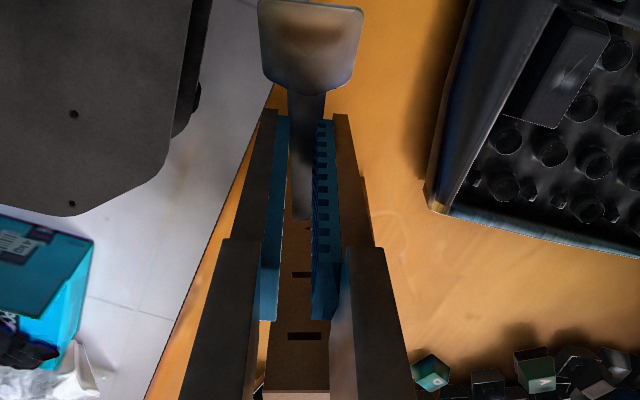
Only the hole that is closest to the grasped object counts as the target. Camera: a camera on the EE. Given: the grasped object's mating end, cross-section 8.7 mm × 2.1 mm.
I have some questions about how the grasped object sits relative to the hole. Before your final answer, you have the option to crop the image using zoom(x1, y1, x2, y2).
zoom(190, 100, 410, 320)
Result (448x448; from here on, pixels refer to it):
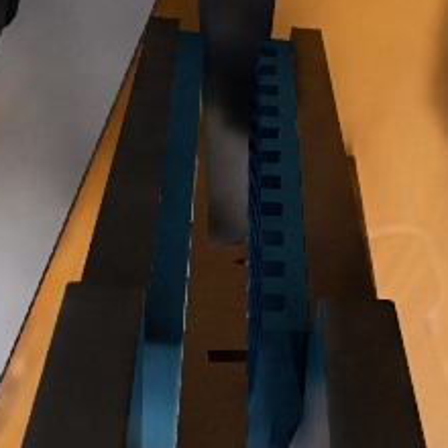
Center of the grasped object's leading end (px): (226, 247)
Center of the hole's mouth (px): (236, 355)
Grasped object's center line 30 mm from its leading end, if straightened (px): (218, 47)
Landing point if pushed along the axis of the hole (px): (232, 368)
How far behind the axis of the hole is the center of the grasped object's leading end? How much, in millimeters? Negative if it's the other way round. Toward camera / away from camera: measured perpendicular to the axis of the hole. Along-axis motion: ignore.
-3
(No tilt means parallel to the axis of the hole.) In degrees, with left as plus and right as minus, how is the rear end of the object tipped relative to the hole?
-4°
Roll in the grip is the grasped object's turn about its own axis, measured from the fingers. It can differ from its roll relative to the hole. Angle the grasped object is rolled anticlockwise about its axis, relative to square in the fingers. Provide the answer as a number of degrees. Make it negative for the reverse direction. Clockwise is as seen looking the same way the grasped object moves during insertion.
0
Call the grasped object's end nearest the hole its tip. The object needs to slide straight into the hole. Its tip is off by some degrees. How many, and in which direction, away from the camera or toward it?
5 degrees, away from the camera.
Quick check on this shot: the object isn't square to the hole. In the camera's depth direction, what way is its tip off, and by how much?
Away from the camera, 5°
